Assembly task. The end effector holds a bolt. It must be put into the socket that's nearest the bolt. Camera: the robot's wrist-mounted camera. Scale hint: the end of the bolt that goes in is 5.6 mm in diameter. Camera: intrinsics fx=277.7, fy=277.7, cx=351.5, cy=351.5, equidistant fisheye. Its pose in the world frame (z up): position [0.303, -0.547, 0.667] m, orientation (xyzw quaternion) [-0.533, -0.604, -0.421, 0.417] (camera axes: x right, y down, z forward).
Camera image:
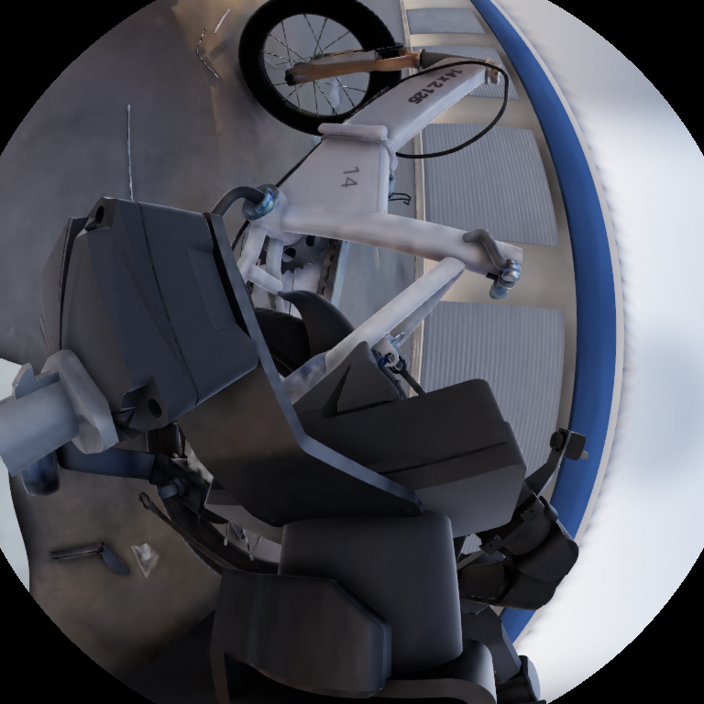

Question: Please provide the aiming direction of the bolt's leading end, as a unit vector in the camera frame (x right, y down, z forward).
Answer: [0.45, 0.12, 0.89]
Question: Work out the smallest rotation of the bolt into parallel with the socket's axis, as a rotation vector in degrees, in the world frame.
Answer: [-11, 0, 2]
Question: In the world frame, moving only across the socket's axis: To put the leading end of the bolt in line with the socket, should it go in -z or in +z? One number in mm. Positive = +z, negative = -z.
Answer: 4
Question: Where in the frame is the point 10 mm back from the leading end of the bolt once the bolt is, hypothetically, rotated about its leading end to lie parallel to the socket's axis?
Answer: (380, 360)
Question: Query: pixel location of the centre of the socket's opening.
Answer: (389, 357)
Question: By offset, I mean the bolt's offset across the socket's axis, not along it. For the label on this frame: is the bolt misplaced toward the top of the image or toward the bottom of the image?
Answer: Bottom
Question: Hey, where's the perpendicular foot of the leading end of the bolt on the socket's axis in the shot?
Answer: (388, 357)
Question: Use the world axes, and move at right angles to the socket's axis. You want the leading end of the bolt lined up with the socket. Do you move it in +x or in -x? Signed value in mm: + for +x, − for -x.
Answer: -3
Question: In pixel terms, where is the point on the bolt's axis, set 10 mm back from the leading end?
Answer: (377, 360)
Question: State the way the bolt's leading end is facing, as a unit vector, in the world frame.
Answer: [0.03, 0.99, 0.17]
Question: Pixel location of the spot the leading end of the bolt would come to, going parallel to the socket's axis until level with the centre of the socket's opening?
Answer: (383, 361)
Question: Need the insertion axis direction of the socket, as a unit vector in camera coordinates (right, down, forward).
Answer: [0.28, 0.08, 0.96]
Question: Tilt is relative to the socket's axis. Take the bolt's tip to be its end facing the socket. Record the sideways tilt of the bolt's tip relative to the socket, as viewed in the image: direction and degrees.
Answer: Right, 10°
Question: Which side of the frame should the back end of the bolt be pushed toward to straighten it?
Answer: Right
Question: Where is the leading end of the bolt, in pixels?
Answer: (383, 361)
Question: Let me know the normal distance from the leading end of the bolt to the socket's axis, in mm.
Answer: 5
